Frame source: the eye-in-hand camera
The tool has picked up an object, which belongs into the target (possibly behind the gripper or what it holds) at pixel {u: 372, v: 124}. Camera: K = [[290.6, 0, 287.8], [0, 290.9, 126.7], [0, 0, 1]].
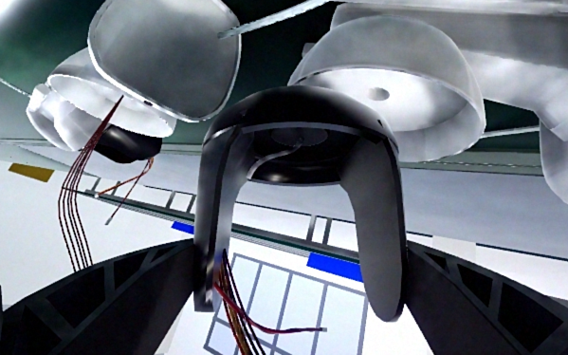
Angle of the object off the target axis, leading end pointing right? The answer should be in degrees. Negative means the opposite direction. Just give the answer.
-14
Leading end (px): (299, 122)
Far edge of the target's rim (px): (357, 156)
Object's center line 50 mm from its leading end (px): (298, 231)
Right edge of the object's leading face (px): (369, 122)
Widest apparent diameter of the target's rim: 194 px
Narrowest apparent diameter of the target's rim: 94 px
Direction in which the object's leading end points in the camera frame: [0.02, -0.90, 0.43]
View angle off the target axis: 61 degrees
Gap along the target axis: 8 mm
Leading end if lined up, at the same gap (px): (370, 138)
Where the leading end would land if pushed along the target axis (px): (303, 109)
